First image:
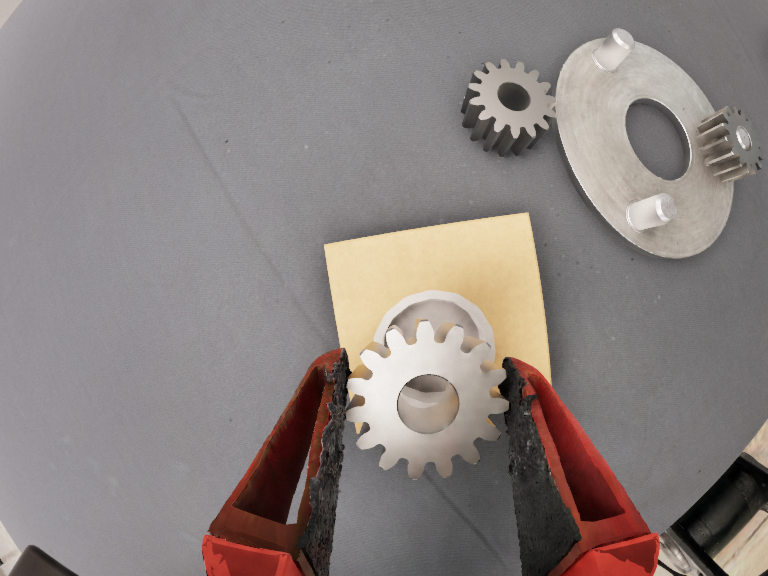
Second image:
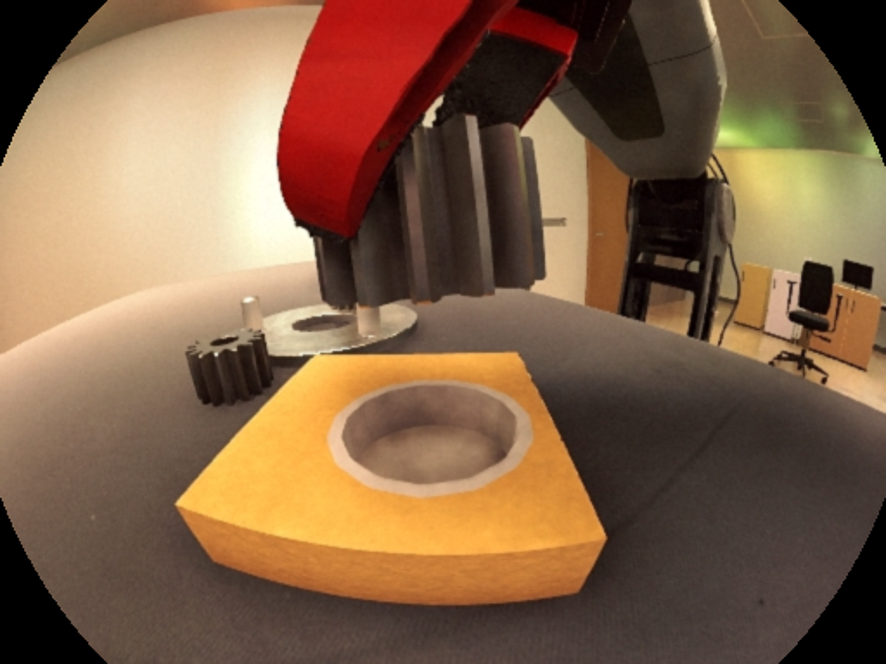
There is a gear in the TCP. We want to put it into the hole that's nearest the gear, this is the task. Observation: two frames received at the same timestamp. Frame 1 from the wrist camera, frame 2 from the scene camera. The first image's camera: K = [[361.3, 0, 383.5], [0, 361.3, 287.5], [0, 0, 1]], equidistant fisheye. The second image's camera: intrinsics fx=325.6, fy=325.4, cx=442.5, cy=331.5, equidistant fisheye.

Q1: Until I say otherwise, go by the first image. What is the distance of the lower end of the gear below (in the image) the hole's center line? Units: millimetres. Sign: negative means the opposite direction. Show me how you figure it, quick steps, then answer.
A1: Leading end at [422, 385], hole at [434, 352]
Gap along the axis ≈ 35.7 mm
Pushed straight in, it lands at [419, 361]
Its miss has a component of 8.9 px toward the bottom of the picture
Scale that way ≈ 2.37 px/mm
Offset = 8.9 / 2.37 = 3.8 mm
Answer: +3.8
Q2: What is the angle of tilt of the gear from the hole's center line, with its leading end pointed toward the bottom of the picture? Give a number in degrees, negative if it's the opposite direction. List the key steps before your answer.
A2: Leading end at [422, 385]
20 mm back along its center line: [426, 399]
If it were straight, that would be at [425, 405]
The difference has a component of 5.7 px toward the top of the picture
At about 3.56 px/mm, that's 5.7 / 3.56 = 1.6 mm
Its tail end leans asin(1.6 / 20) = 5° that way, so its leading end points toward the bottom of the picture
Answer: +5
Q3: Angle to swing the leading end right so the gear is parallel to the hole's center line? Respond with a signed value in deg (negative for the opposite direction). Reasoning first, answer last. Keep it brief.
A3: Leading end at [422, 385]
20 mm back along its center line: [426, 399]
If it were straight, that would be at [425, 405]
The difference has a component of 1.3 px right
At about 3.81 px/mm, that's 1.3 / 3.81 = 0.3 mm
Its tail end leans asin(0.3 / 20) = 1° that way, so its leading end points left
Answer: +1
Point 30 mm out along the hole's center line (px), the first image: [441, 369]
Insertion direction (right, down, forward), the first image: [0.07, -0.01, 1.00]
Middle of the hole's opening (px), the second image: [429, 423]
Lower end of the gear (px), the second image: [433, 284]
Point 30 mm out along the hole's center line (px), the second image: [423, 305]
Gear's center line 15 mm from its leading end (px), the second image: [425, 206]
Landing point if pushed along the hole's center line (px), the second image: [439, 439]
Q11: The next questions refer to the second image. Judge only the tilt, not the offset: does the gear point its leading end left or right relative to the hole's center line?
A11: Right
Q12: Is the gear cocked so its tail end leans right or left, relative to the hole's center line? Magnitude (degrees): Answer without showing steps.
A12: Left, 4 deg
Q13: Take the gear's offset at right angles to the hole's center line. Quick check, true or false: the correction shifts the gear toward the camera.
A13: False
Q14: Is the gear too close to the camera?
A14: Yes.
